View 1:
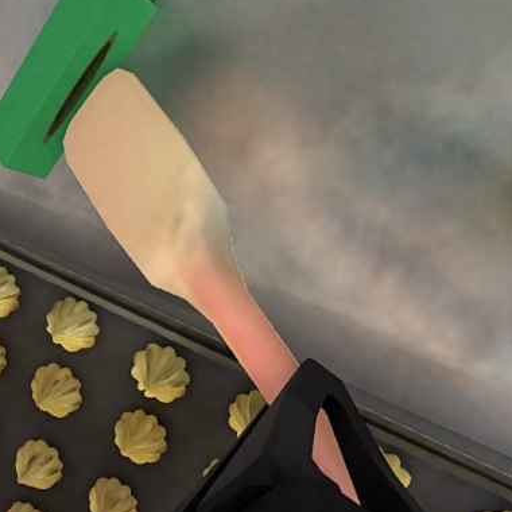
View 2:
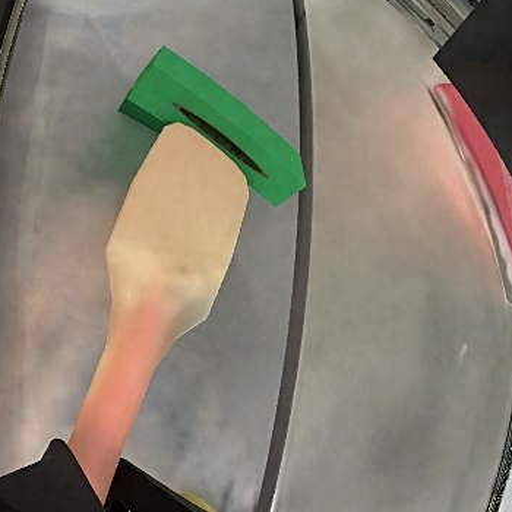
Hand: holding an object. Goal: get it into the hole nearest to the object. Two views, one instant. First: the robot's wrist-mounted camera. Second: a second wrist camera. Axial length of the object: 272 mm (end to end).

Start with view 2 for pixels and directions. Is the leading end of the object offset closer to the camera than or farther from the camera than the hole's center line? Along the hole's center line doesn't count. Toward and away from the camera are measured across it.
farther
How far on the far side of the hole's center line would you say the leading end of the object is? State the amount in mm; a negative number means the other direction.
1.8
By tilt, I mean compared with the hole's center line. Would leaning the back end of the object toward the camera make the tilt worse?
No
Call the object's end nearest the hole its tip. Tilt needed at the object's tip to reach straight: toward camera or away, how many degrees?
Away, 5°
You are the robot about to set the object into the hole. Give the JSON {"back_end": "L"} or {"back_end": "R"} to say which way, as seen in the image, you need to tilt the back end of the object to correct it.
{"back_end": "R"}
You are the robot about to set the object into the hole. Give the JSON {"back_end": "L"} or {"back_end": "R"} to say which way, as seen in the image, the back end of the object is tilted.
{"back_end": "L"}
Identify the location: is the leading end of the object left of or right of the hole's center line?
left
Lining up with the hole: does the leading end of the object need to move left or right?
right
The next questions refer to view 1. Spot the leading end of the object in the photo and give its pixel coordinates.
(86, 101)
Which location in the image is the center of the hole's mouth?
(78, 90)
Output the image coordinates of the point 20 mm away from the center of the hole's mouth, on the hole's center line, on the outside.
(95, 115)
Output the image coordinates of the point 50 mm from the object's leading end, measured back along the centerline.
(142, 182)
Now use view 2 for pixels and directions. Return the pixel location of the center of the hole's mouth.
(223, 140)
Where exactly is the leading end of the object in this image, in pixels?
(214, 146)
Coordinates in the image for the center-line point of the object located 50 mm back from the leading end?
(186, 216)
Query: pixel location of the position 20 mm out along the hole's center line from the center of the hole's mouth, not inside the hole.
(221, 162)
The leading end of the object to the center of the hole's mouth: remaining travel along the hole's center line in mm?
3.9 mm
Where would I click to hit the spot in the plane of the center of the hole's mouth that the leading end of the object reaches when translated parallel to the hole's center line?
(215, 143)
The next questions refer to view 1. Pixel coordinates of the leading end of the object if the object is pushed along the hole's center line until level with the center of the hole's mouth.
(83, 96)
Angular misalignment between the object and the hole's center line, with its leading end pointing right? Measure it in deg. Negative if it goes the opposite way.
-1
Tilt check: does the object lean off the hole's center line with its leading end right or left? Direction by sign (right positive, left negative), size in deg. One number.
-1
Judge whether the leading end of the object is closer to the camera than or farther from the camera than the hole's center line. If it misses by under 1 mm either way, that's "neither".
farther
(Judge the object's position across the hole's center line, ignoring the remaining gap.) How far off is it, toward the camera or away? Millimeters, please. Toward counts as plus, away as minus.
-4.0 mm
